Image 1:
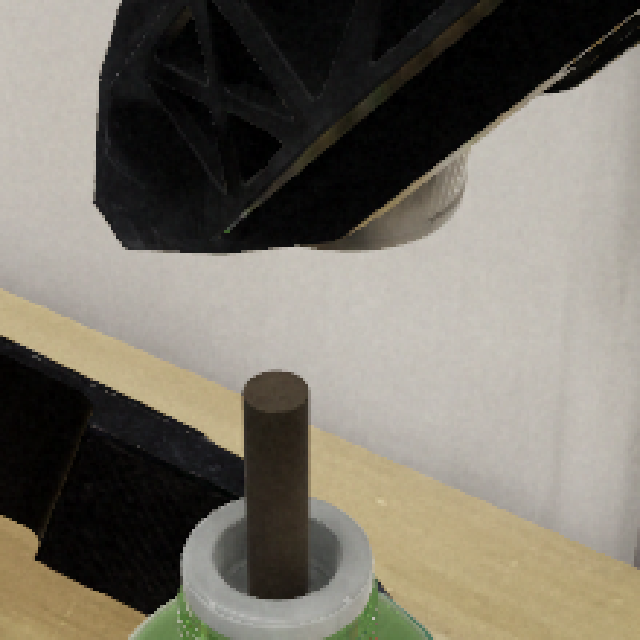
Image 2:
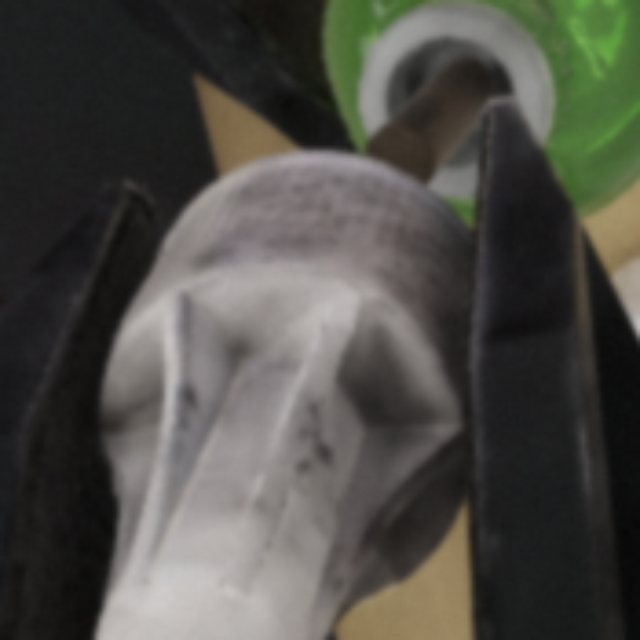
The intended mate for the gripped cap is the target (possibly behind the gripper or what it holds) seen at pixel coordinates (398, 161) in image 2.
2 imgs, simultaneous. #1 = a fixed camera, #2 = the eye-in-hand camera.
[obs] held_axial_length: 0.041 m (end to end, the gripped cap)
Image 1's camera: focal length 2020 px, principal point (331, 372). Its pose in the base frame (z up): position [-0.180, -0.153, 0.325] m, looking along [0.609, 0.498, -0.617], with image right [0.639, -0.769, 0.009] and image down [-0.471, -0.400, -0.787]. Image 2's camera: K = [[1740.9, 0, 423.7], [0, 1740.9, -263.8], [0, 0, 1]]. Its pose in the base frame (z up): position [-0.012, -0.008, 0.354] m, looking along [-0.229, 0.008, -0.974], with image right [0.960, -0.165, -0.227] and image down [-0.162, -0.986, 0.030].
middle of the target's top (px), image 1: (276, 389)
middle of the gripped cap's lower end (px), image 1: (316, 161)
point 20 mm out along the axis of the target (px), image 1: (274, 228)
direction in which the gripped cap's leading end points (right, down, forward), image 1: [-0.17, 0.76, 0.63]
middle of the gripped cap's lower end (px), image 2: (326, 320)
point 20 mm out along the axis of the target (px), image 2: (340, 226)
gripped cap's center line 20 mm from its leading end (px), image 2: (272, 464)
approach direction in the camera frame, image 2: [0.23, -0.03, 0.97]
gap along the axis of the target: 29.2 mm
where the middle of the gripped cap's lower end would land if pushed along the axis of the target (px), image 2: (413, 210)
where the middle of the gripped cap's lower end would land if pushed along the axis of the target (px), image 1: (315, 405)

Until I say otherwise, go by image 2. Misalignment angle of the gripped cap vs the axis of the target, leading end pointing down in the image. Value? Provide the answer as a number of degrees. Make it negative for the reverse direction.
-7

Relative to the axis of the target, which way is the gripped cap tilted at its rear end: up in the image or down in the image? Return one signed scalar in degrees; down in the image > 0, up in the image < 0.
7

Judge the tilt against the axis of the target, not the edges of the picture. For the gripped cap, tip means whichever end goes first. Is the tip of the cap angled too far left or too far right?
Too far left

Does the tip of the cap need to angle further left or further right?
Further right

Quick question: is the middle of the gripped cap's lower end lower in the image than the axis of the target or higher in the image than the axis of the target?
lower

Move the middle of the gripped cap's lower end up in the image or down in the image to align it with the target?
up
